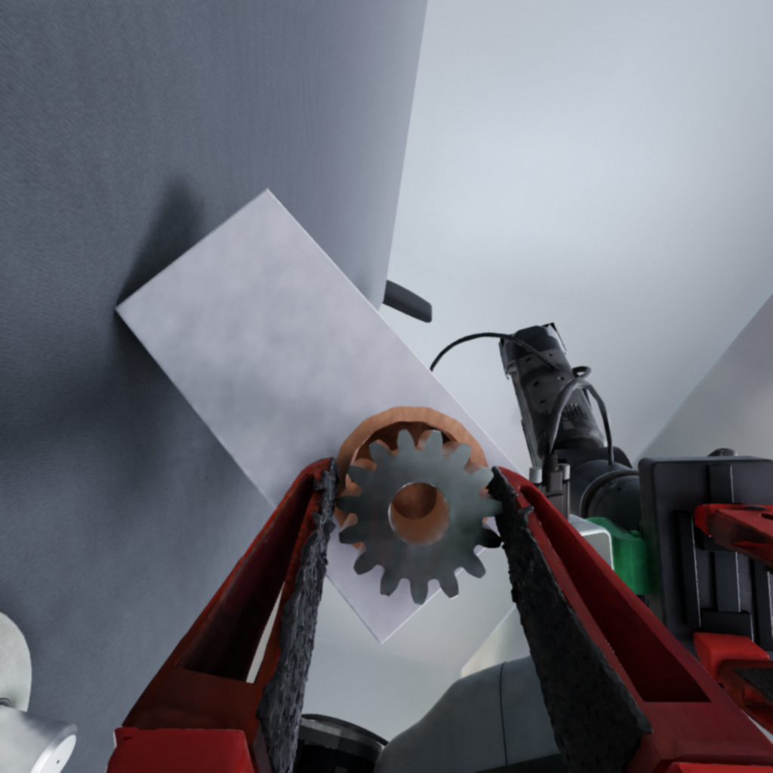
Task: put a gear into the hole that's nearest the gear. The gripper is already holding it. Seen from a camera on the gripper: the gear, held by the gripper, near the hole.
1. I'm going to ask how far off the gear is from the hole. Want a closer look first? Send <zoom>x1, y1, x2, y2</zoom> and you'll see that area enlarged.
<zoom>310, 350, 600, 640</zoom>
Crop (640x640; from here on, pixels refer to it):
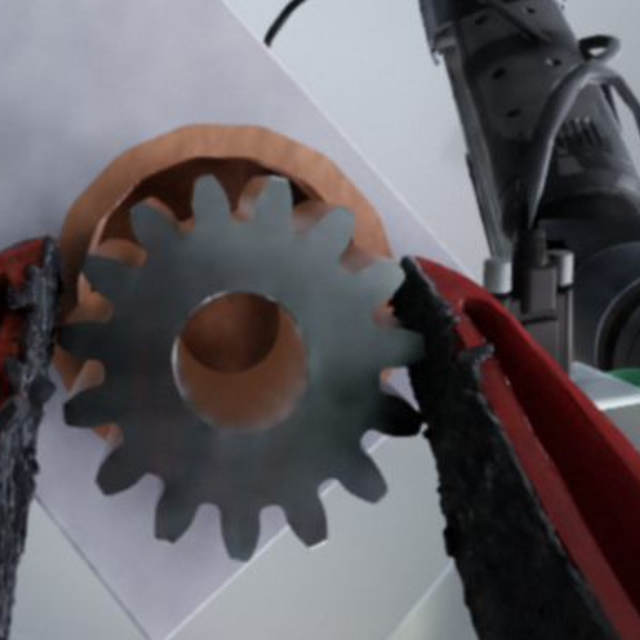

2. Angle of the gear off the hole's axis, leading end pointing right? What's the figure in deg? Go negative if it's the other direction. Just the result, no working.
0

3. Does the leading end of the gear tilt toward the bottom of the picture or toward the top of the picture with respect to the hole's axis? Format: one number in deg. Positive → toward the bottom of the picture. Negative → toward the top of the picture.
1

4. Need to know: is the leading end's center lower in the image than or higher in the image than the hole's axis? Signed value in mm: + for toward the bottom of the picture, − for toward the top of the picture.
2.3

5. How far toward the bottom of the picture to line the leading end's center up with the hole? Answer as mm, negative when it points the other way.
-2.3

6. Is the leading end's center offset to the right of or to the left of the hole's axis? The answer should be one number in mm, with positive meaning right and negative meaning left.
0.7

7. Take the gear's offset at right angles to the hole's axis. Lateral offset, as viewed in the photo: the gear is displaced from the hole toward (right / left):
Right

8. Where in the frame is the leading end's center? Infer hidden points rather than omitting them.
(228, 319)

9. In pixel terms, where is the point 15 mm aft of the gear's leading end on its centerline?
(235, 341)

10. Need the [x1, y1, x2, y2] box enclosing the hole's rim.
[78, 156, 367, 451]

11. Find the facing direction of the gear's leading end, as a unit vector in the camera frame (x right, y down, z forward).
[0.02, 0.14, 0.99]

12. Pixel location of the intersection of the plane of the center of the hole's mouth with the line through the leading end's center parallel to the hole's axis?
(227, 316)

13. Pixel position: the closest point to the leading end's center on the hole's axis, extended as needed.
(223, 303)
